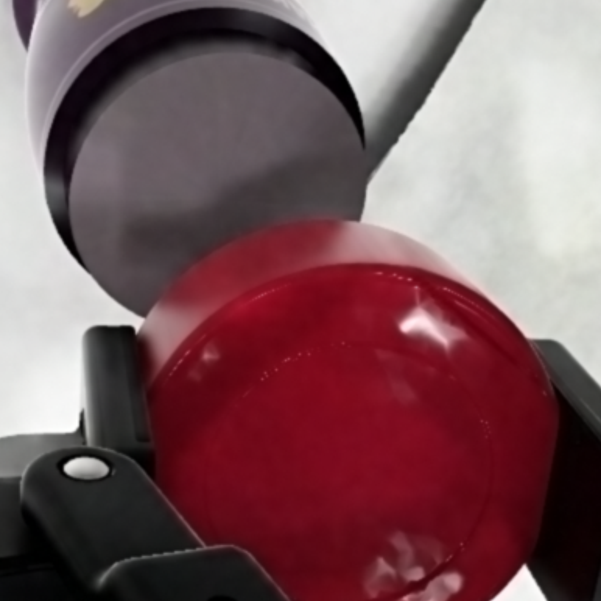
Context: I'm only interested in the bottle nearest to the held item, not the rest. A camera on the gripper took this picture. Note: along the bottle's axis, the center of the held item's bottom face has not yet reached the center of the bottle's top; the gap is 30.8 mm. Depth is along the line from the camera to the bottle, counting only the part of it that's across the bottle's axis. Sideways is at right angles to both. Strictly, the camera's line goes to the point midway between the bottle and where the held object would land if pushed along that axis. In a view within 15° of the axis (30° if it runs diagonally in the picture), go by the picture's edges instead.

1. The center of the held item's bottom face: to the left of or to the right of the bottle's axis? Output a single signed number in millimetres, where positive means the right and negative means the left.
0.3

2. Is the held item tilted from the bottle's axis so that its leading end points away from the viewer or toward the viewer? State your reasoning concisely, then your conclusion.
Leading end at [312, 410]
20 mm back along its center line: [346, 476]
If it were straight, that would be at [353, 504]
The difference has a component of 26.3 px toward the viewer
At about 6.92 px/mm, that's 26.3 / 6.92 = 3.8 mm
Its rear end leans asin(3.8 / 20) = 11° that way, so its leading end points away from the viewer
Answer: Away

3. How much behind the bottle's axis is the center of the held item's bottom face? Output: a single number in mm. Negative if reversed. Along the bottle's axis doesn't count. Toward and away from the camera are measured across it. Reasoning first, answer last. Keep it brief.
Leading end at [312, 410], bottle at [218, 199]
Gap along the axis ≈ 30.8 mm
Pushed straight on, it lands at [262, 296]
Its miss has a component of 106.5 px away from the viewer
Scale that way ≈ 6.16 px/mm
Offset = 106.5 / 6.16 = 17.3 mm
Answer: 17.3
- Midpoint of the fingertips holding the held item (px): [308, 394]
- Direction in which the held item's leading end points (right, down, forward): [-0.03, -0.35, 0.94]
